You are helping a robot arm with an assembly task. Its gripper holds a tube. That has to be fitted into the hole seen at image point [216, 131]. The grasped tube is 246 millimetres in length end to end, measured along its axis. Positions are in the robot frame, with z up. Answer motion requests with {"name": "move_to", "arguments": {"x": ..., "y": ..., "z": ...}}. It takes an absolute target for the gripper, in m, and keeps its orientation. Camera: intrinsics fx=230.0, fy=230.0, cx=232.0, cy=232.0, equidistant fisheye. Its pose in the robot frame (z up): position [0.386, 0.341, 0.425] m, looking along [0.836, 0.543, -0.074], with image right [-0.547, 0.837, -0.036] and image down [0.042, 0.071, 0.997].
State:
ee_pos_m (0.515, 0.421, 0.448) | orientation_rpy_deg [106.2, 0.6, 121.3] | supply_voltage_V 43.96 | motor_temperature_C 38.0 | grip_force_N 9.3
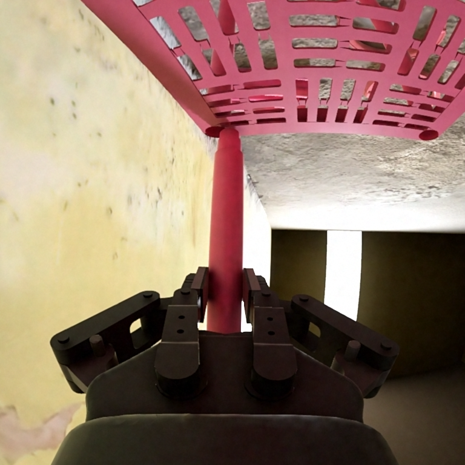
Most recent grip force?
9.3 N
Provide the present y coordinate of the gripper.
0.421 m
